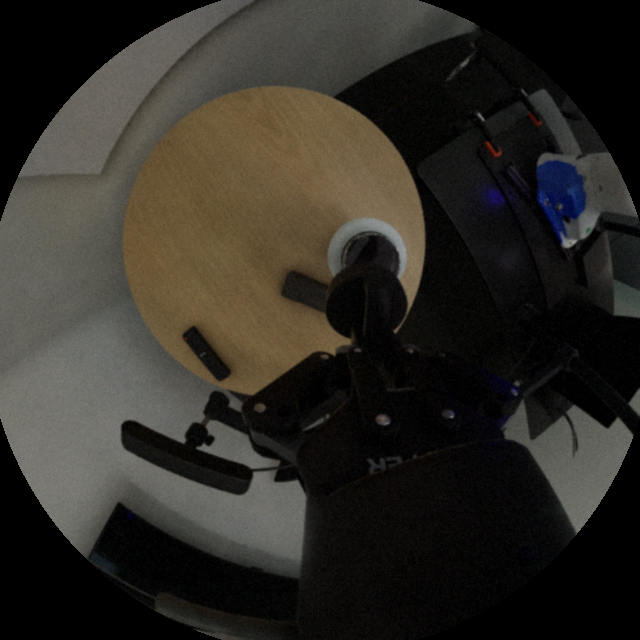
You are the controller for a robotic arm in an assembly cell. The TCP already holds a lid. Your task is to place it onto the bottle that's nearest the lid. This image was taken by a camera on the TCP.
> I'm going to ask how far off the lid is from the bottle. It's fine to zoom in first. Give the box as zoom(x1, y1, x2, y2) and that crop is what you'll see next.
zoom(260, 160, 460, 360)
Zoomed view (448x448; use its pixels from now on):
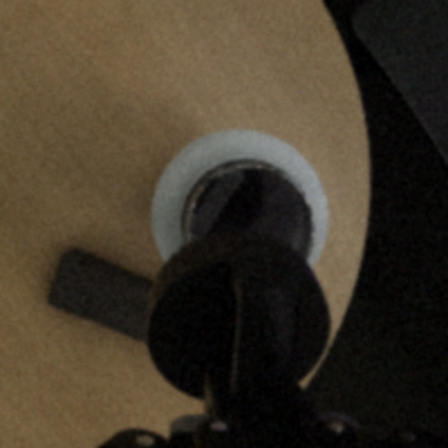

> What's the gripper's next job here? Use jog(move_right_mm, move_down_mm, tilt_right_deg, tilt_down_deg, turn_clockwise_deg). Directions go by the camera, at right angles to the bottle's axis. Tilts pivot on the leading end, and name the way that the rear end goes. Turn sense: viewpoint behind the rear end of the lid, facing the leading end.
jog(9.3, -26.7, -2, -17, 0)

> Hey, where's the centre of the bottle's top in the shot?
(251, 229)

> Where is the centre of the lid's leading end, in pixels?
(234, 306)

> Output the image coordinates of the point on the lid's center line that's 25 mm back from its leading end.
(241, 345)

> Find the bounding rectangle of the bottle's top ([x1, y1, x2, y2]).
[185, 164, 314, 291]

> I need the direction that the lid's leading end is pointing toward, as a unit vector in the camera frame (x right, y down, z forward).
[0.04, -0.64, 0.76]

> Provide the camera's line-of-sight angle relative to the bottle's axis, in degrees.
11

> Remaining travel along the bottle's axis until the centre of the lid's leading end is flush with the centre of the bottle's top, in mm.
Hard to tell from nearly end-on: probably 10 to 34 mm. A look from the side would help.

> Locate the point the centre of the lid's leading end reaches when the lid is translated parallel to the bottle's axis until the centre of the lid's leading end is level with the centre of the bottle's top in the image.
(227, 287)
